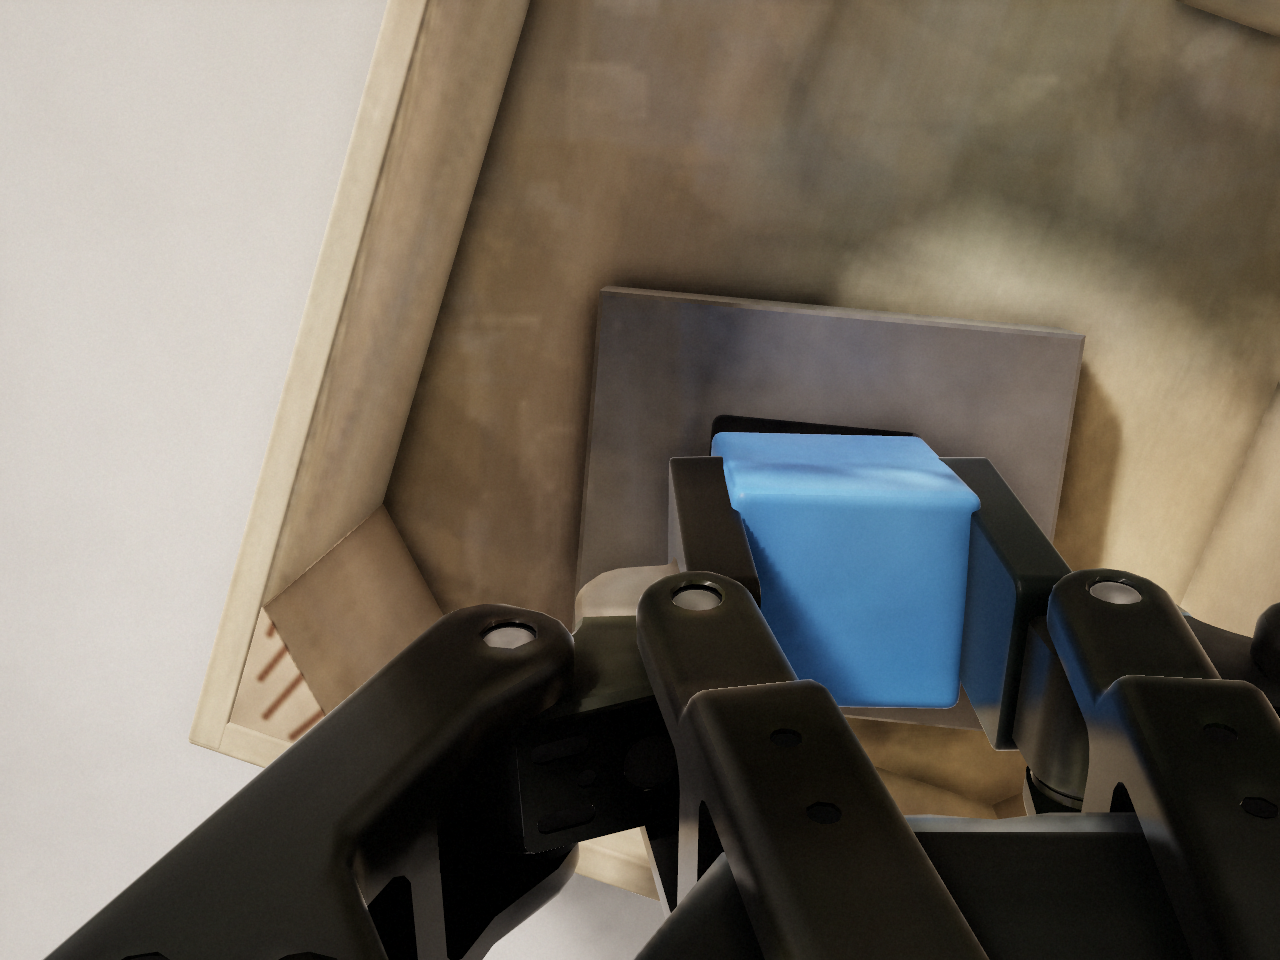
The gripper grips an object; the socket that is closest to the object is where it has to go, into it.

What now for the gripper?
Swing the object's back end 5° left and 5° toward the top of the picture, pivoting on its leading end. Twist it 3° clockwise, as seen from its back end. Then guide it straight in.
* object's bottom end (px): (810,527)
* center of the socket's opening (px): (807,520)
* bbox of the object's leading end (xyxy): [701, 429, 923, 621]
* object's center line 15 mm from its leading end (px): (829,564)
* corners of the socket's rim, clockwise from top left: (713,413), (924,433), (899,625), (694,604)
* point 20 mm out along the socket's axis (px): (817,555)
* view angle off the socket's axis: 14°
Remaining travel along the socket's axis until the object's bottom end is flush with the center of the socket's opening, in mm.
Hard to tell when looking along the axis: probably 0 to 15 mm. A side view would help.
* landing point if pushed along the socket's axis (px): (808,518)
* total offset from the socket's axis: 0.3 mm
